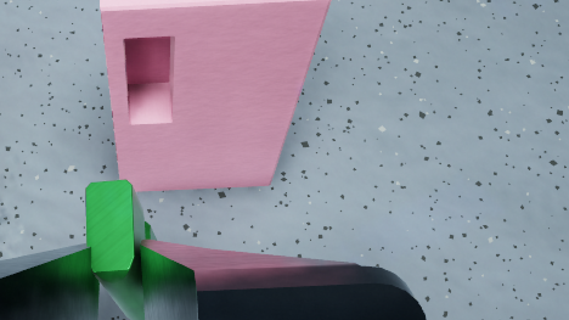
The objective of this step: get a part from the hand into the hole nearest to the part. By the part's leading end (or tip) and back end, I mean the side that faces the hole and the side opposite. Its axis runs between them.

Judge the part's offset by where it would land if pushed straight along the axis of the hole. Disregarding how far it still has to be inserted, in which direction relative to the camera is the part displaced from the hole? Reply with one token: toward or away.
toward

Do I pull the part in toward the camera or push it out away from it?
Push it out away from the camera, 2.9 mm.

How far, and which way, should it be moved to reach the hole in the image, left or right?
7.5 mm right
